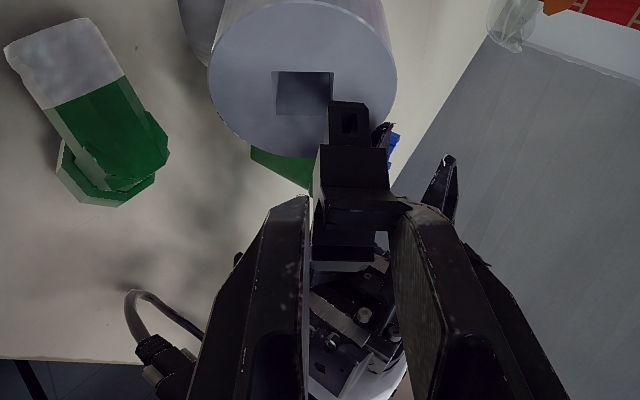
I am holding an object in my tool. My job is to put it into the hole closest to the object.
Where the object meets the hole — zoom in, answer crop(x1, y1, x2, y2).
crop(240, 30, 520, 310)
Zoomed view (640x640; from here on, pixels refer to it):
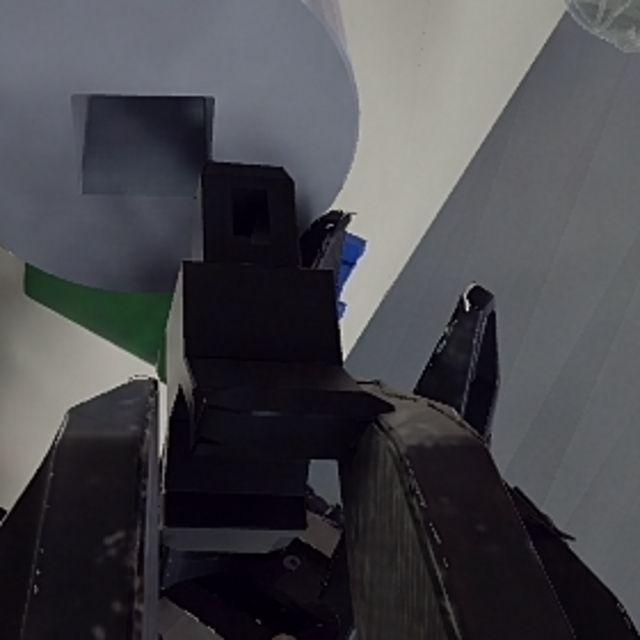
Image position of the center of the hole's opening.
(143, 148)
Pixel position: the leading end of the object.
(240, 182)
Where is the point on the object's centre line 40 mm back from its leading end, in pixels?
(254, 464)
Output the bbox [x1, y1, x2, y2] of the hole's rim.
[70, 93, 215, 196]
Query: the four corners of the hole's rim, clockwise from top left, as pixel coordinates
(70, 93), (215, 96), (209, 196), (79, 194)
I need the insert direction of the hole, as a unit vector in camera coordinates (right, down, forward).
[-0.01, -0.79, 0.61]
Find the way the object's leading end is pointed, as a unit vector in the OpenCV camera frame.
[-0.01, -0.90, 0.44]
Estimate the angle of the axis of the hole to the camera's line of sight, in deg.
38 deg
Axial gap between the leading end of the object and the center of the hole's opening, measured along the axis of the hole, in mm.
10 mm
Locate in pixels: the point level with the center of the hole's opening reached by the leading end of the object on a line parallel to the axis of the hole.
(236, 135)
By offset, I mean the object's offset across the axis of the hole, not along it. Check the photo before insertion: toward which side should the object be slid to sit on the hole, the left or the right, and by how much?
The left, 13 mm
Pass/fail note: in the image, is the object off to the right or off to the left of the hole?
Off to the right
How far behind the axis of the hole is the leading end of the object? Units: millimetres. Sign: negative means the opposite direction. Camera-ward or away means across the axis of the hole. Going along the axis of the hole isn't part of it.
-2
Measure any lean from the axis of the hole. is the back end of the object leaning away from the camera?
yes
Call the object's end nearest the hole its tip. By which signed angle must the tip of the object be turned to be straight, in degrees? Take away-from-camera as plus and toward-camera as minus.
+11°
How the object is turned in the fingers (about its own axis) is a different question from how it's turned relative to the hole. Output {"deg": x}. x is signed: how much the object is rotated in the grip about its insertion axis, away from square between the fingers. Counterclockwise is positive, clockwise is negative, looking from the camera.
{"deg": -7}
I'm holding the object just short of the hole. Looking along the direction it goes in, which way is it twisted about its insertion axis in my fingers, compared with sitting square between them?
Clockwise
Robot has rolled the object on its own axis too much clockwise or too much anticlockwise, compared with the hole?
clockwise
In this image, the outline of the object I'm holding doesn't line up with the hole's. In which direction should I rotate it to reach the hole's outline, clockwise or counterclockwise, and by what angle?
Counterclockwise, 6°.
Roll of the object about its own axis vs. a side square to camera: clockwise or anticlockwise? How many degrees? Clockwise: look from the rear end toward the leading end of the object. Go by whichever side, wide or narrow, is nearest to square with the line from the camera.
Clockwise, 13 deg
